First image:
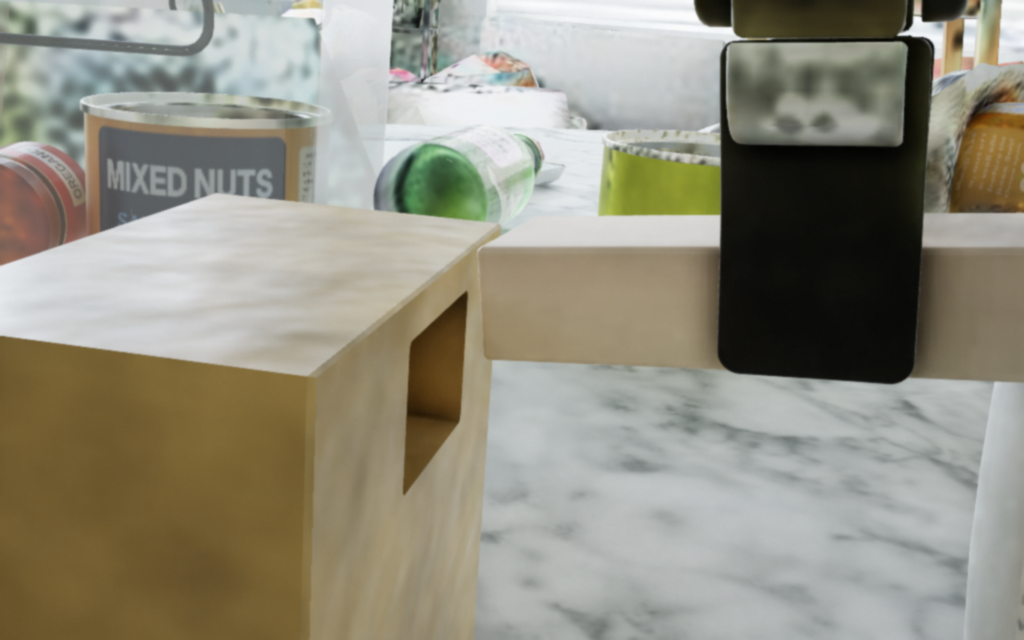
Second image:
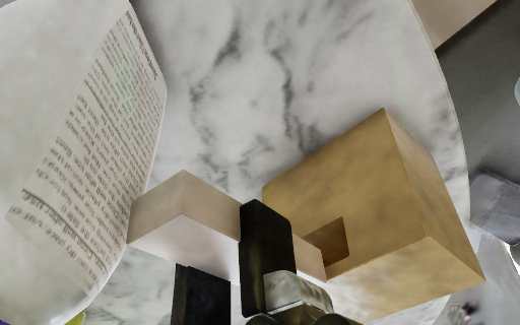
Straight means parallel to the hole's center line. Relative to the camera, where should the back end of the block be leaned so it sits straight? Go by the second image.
Away from the camera
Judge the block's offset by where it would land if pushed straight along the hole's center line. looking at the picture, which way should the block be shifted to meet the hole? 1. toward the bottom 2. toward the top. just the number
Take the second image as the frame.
2
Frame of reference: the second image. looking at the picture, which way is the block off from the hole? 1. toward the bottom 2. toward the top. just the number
1
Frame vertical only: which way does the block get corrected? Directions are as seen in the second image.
Toward the top
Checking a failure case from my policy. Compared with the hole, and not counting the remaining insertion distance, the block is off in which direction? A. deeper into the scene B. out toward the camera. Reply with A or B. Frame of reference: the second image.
B
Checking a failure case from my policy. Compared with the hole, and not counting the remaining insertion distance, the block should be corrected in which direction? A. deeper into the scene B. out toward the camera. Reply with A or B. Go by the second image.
A
